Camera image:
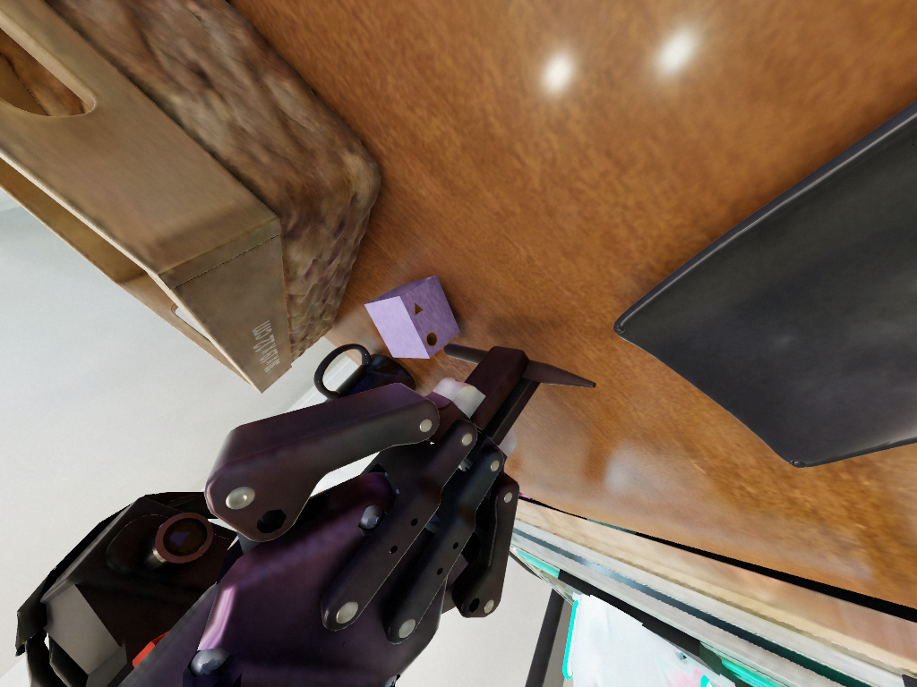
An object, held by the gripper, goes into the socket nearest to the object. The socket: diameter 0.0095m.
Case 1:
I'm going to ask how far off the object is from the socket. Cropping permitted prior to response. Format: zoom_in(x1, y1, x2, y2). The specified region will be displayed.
zoom_in(400, 310, 500, 410)
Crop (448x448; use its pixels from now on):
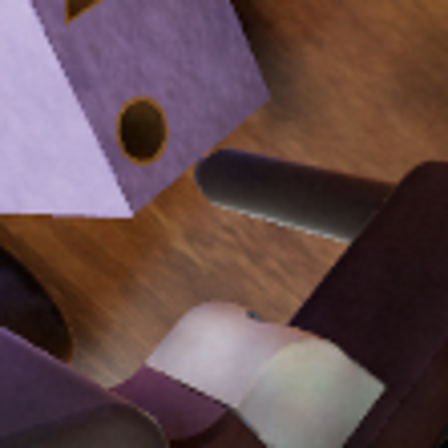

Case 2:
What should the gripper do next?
Swing the object's back end 7° toward the top of the picture and 13° away from the viewer, pivoting on its leading end. Move the object 7 mm toward the top of the picture and 2 mm away from the viewer. Then guide it straight in.

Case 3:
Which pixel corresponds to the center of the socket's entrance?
(142, 130)

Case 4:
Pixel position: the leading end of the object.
(208, 173)

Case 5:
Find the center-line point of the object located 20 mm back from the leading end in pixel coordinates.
(285, 192)

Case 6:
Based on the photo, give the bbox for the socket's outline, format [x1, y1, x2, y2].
[119, 100, 165, 160]

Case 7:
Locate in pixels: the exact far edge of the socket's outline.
(165, 130)

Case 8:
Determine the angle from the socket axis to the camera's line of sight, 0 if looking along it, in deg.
41

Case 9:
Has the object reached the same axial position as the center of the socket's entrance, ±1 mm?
No

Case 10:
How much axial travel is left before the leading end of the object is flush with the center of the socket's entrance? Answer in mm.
17 mm

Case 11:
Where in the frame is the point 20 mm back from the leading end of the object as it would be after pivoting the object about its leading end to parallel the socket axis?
(310, 173)

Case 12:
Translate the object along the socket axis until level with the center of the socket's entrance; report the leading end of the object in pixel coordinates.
(134, 174)
